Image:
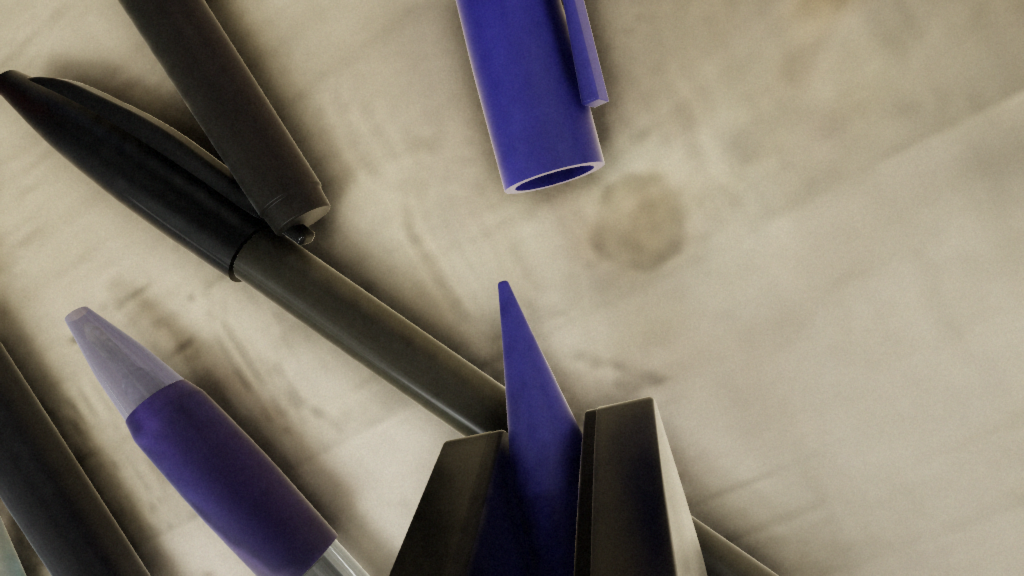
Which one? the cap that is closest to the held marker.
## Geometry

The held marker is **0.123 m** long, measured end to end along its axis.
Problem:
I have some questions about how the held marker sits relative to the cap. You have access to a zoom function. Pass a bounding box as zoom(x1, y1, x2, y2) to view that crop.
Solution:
zoom(280, 0, 770, 490)
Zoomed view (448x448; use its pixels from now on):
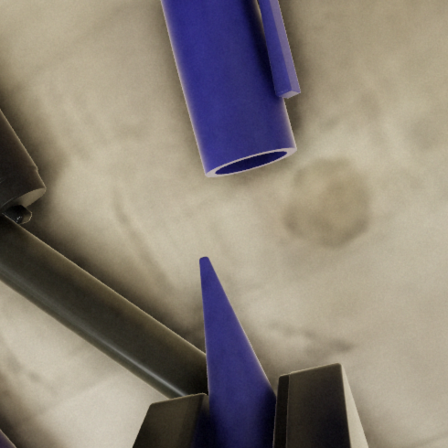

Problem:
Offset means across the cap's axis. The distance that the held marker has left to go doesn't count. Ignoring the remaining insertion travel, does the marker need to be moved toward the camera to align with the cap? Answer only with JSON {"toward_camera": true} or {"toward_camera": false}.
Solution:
{"toward_camera": false}

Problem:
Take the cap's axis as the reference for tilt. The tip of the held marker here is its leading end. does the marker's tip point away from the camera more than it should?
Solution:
yes

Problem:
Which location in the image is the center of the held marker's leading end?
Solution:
(203, 257)

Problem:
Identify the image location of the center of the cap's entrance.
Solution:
(250, 163)

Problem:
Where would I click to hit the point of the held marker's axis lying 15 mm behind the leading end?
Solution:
(238, 390)

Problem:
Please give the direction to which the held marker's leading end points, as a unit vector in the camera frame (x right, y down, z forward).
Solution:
[-0.26, -0.96, 0.08]

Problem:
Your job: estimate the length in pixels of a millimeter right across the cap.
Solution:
8.0

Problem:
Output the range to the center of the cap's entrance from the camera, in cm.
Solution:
6.6 cm

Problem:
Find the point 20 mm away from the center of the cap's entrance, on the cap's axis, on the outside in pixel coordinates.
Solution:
(291, 317)

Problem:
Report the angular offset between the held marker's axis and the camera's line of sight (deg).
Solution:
84

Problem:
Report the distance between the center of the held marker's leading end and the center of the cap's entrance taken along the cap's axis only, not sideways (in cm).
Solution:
1.0

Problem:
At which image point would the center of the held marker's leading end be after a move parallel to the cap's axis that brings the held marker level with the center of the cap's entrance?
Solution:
(180, 171)
